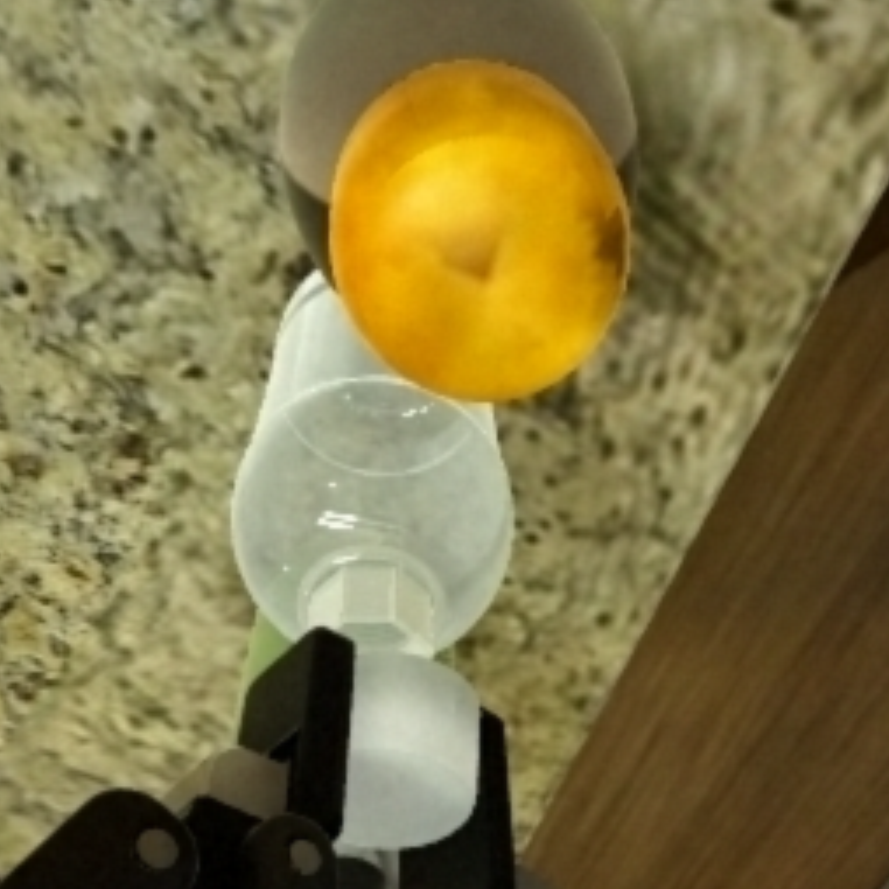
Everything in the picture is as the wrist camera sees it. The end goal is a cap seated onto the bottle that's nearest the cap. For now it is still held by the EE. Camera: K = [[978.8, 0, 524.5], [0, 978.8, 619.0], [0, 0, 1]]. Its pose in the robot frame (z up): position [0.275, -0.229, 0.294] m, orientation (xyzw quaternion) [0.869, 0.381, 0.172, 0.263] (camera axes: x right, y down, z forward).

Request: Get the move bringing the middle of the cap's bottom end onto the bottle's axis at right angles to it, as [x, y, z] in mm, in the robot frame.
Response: [-1.9, -4.0, 0.0]
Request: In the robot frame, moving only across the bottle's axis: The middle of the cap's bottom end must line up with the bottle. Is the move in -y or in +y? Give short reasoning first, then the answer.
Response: Move right ≈ -4.1 mm, along [0.73, 0.68, 0.00]
Move away from the camera ≈ 1.7 mm, along [0.68, -0.73, 0.00]
y: -4.1 × 0.68 + 1.7 × -0.73 = -4.0 mm
Answer: -y
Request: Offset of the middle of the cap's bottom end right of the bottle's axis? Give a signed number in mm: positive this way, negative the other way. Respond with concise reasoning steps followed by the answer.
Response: Leading end at [392, 707], bottle at [369, 666]
Gap along the axis ≈ 12.6 mm
Pushed straight on, it lands at [393, 660]
Its miss has a component of 23.6 px right
Scale that way ≈ 5.74 px/mm
Offset = 23.6 / 5.74 = 4.1 mm
Answer: 4.1
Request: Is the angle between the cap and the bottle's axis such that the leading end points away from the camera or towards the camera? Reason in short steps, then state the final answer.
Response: If it were straight, the cap would be seen about 41° from end-on
It's seen about 53° from end-on
Its tail end leans 53 - 41 = 12° away from the camera, so its leading end points towards the camera
Answer: towards
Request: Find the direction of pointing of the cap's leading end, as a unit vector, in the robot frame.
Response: [-0.09, 0.19, -0.98]
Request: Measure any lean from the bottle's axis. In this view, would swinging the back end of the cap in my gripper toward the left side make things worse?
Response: Yes
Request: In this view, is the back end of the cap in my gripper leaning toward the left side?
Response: Yes
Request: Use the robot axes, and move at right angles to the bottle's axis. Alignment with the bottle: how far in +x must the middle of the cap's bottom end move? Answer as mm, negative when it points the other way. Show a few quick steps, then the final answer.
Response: Move right ≈ -4.1 mm, along [0.73, 0.68, 0.00]
Move away from the camera ≈ 1.7 mm, along [0.68, -0.73, 0.00]
x: -4.1 × 0.73 + 1.7 × 0.68 = -1.8 mm
Answer: -1.8
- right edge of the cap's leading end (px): [479, 712]
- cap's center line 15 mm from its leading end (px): [385, 784]
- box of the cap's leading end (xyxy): [303, 650, 480, 757]
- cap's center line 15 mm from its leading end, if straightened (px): [391, 772]
